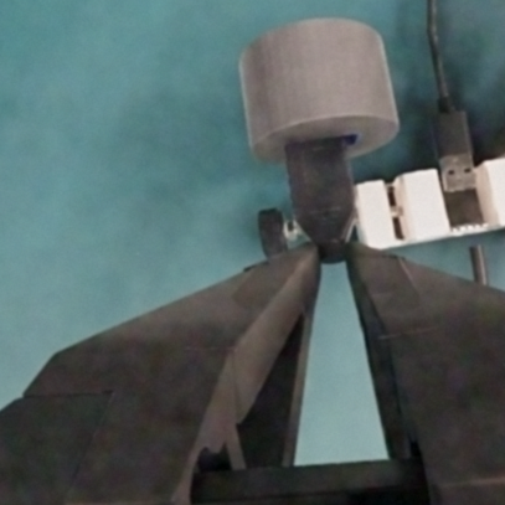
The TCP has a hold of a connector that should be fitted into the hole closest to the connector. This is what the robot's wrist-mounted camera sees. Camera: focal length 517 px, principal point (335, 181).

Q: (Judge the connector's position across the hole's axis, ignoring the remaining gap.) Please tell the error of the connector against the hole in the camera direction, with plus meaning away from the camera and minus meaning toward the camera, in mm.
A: -3.9 mm

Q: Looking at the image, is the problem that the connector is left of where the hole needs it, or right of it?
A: It's left of it.

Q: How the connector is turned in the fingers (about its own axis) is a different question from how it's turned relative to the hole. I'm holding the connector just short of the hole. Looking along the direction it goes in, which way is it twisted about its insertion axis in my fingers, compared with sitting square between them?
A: Clockwise

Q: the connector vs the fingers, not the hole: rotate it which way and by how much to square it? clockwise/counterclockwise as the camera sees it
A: counterclockwise, 3.8°

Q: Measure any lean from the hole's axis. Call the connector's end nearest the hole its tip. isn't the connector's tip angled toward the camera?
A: no

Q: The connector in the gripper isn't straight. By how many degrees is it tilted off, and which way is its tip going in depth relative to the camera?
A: 11.1°, tip away from the camera
